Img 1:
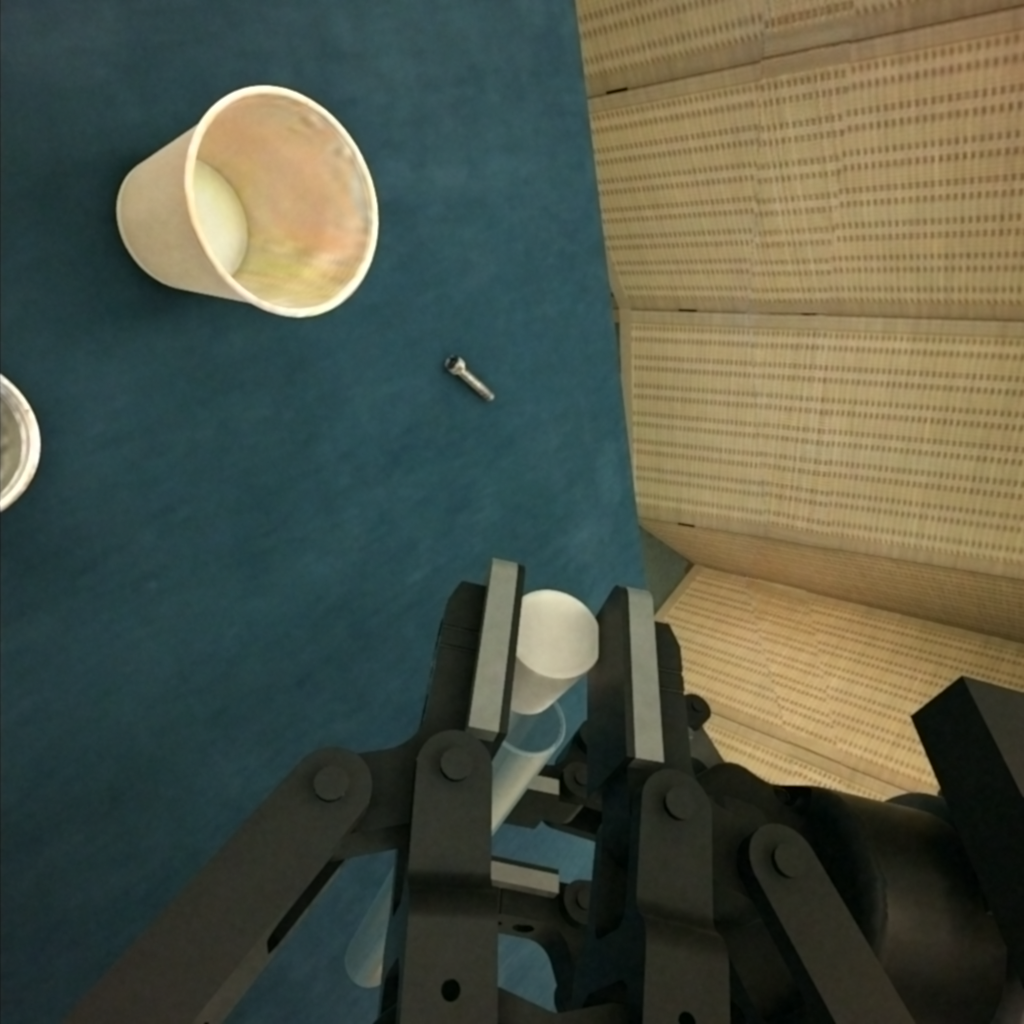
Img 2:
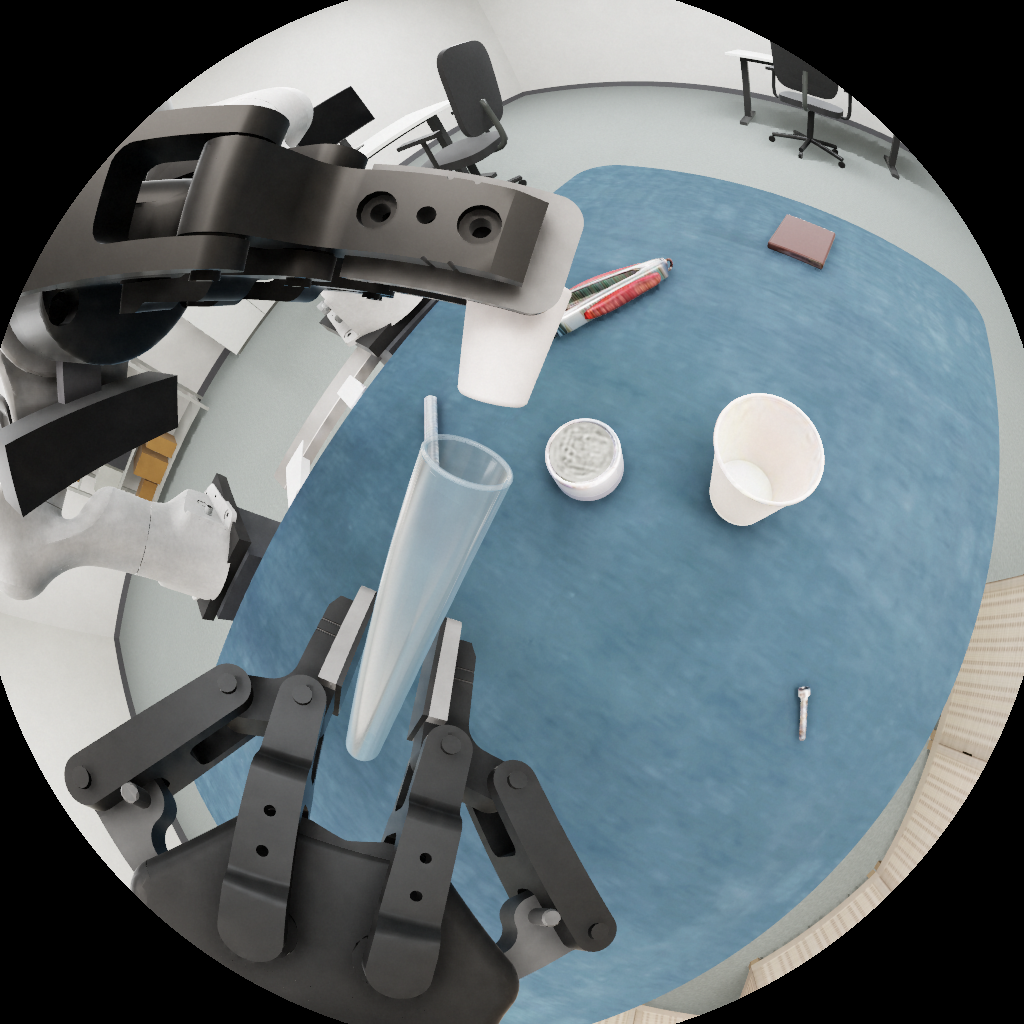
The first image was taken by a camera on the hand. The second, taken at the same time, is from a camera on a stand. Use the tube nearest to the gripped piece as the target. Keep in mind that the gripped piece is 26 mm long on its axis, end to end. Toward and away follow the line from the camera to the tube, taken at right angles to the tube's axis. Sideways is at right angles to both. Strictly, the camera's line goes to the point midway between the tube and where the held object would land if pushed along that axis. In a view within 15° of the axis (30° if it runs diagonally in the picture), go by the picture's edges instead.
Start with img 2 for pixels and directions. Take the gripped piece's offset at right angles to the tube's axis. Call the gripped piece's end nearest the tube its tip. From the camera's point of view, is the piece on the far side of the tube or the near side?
The far side

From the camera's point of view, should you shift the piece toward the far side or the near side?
The near side

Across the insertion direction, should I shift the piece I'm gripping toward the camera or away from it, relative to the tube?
I should shift it toward the camera.

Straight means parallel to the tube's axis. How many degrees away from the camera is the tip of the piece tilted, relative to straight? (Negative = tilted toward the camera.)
-5°

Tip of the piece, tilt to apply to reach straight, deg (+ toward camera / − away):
-5°

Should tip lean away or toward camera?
away

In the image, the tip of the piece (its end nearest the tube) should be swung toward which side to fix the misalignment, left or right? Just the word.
left

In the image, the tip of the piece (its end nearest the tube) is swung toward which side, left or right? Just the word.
right

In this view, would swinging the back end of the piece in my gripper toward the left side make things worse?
Yes
